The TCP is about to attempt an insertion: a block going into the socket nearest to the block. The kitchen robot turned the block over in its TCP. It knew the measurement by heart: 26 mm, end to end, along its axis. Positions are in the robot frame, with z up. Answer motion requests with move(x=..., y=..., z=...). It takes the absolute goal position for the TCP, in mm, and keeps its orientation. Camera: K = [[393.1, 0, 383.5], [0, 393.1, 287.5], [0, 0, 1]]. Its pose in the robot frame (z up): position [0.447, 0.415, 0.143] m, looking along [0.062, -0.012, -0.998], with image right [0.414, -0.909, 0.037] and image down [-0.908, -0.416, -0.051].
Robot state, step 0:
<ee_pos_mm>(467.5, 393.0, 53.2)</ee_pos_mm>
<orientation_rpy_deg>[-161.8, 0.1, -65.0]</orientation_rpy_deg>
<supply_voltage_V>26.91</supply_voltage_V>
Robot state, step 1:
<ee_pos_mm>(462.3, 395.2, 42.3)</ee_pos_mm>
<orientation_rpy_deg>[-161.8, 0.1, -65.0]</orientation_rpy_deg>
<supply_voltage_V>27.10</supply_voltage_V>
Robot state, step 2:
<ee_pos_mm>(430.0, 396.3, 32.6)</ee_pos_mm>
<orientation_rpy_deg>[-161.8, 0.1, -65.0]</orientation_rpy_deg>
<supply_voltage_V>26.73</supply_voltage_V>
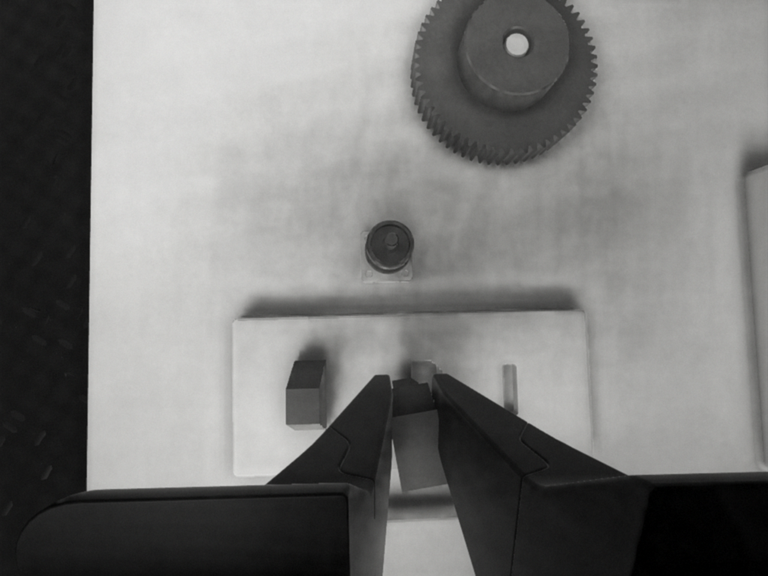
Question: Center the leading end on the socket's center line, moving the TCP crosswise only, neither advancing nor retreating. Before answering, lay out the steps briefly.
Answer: Now at (430.0, 396.3, 32.6)
Move by (5.9, -3.9, 0.0)
x: 430.0 + 5.9 = 435.9
y: 396.3 - 3.9 = 392.4
z: 32.6 + 0.0 = 32.6
=> move(x=435.9, y=392.4, z=32.6)
